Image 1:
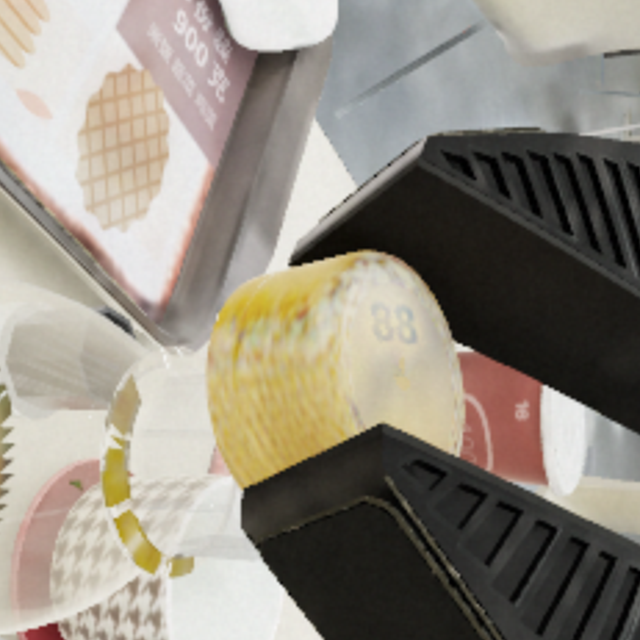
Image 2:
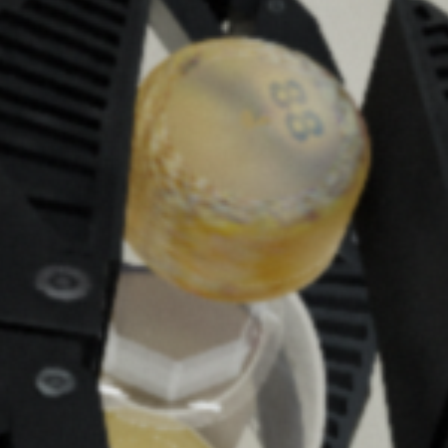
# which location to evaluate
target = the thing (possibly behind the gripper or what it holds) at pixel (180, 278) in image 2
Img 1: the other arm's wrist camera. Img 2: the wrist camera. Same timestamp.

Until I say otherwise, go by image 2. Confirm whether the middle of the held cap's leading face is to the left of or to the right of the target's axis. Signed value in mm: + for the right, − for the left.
3.9
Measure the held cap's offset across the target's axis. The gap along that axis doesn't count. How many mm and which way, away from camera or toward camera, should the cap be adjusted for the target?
9.5 mm toward the camera.
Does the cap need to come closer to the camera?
Yes.
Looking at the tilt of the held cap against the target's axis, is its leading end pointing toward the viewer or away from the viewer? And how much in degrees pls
12° toward
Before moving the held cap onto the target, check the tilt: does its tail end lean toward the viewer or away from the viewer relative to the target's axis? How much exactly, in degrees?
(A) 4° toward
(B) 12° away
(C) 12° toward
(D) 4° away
B
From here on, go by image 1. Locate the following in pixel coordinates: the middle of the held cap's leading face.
[288, 399]
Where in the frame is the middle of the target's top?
[273, 465]
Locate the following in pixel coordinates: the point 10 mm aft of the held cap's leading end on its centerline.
[356, 387]
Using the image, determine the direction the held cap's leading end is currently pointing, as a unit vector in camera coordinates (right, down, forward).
[-0.75, 0.12, 0.65]
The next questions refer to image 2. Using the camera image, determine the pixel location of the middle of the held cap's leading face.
[228, 203]
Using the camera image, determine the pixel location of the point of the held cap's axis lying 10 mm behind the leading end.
[243, 157]
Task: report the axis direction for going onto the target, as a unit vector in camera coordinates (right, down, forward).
[-0.11, 0.48, 0.87]
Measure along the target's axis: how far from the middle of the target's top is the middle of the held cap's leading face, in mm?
5.5 mm
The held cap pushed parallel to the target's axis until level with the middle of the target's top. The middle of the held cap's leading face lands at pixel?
[224, 219]
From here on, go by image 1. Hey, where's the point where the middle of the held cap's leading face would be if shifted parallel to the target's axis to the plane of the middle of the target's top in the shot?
[250, 399]
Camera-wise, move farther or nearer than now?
Farther
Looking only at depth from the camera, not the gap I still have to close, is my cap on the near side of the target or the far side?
It's on the near side.
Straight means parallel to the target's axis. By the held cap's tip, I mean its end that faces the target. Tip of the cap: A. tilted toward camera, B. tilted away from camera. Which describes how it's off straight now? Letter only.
B
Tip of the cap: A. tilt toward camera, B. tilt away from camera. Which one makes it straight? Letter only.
A
